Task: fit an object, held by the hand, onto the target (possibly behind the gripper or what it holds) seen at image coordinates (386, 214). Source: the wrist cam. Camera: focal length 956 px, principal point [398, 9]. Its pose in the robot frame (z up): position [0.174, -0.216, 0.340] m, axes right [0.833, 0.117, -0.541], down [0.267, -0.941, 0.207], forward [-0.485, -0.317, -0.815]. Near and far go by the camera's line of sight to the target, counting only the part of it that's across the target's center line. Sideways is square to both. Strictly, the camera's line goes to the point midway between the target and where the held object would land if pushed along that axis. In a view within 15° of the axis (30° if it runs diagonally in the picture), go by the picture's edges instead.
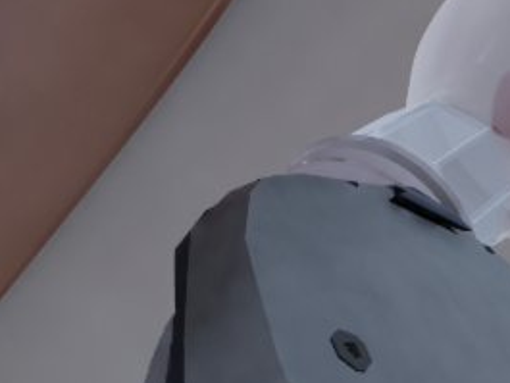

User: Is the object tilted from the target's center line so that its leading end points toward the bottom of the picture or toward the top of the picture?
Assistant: up

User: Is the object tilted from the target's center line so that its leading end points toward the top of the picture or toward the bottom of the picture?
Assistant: up

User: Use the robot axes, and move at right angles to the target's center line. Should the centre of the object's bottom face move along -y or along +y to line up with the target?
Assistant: +y

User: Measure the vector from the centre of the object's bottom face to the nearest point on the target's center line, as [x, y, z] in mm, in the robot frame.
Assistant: [-0.5, 2.4, 0.0]

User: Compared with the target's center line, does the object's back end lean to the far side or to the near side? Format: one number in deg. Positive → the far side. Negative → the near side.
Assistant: -1

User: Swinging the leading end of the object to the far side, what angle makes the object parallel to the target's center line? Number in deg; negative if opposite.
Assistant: -1

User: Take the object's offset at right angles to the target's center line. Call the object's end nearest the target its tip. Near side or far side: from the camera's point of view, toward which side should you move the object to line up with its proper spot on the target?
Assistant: Near side

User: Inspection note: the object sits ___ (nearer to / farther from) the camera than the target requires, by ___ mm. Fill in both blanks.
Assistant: Farther from, 1.5 mm

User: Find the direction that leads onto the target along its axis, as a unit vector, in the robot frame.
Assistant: [0.00, 0.00, -1.00]

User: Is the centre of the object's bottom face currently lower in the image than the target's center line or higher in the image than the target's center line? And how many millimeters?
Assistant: 1.9 mm lower

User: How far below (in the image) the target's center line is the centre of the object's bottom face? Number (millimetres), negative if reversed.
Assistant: 1.9

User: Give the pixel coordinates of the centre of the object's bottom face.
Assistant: [375, 237]

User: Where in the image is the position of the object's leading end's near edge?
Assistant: [448, 185]

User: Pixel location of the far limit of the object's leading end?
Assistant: [310, 282]

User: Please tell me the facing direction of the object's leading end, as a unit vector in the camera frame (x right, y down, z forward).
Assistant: [0.45, -0.30, 0.84]

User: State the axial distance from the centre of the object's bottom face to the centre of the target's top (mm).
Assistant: 3.1

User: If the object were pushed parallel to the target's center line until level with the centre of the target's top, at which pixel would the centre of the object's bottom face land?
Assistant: [386, 228]
